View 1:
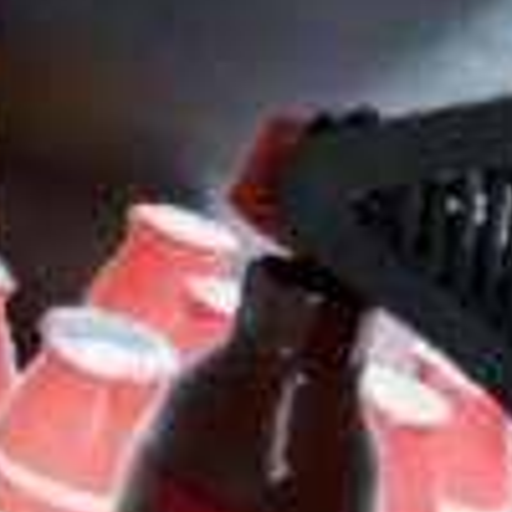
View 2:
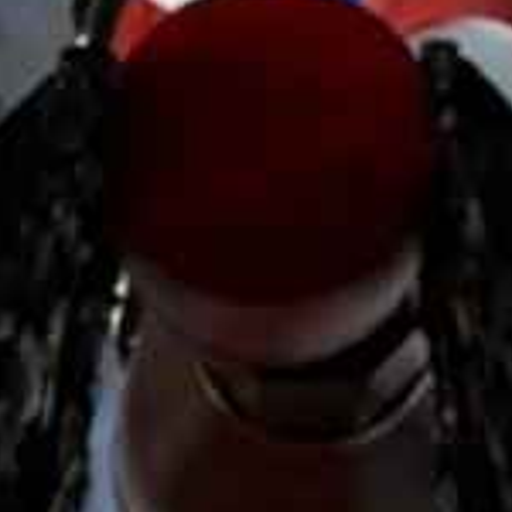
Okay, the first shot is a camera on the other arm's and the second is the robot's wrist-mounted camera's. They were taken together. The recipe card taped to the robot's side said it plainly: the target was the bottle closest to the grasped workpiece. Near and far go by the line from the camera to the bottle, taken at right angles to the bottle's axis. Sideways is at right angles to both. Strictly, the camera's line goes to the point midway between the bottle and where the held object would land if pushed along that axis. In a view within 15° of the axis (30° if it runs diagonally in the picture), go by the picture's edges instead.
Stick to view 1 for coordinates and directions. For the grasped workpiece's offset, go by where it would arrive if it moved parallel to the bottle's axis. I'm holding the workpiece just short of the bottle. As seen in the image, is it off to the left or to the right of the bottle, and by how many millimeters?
To the left, 3.6 mm

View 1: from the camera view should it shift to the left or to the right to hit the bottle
to the right

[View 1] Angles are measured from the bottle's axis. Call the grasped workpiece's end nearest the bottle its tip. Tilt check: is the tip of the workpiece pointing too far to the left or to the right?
left

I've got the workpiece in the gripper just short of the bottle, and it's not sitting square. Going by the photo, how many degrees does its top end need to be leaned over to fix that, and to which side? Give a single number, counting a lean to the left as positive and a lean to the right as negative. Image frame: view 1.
10°

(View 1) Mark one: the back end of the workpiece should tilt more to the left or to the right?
left

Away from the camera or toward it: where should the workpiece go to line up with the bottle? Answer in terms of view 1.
Away from it

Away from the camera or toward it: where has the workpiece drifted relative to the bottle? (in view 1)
Toward it
